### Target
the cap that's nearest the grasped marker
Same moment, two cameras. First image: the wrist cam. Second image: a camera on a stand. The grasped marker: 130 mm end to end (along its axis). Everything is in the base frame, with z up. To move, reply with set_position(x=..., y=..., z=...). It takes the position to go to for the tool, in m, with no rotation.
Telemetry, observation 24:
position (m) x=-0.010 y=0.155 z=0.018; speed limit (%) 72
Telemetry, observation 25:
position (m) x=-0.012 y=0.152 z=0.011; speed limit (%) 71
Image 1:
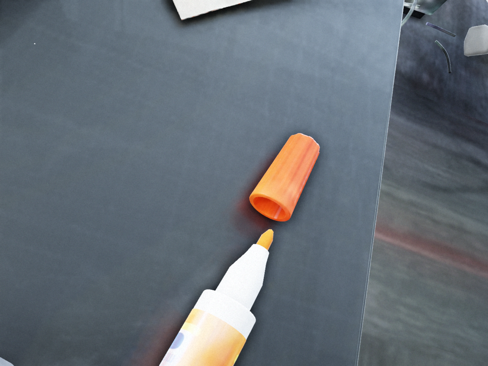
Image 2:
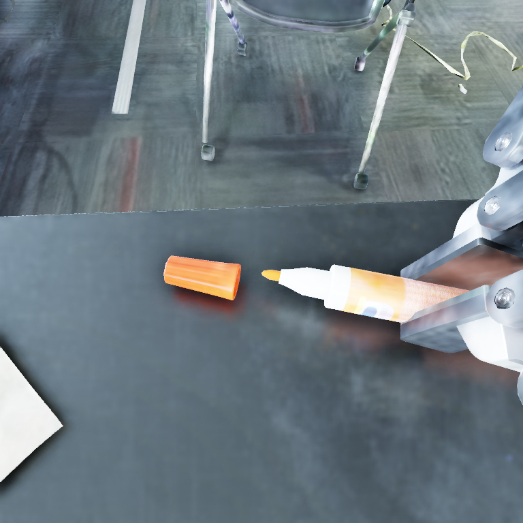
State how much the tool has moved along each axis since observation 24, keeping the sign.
x=-0.002 y=-0.003 z=-0.007
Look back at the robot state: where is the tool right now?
x=-0.012 y=0.152 z=0.011
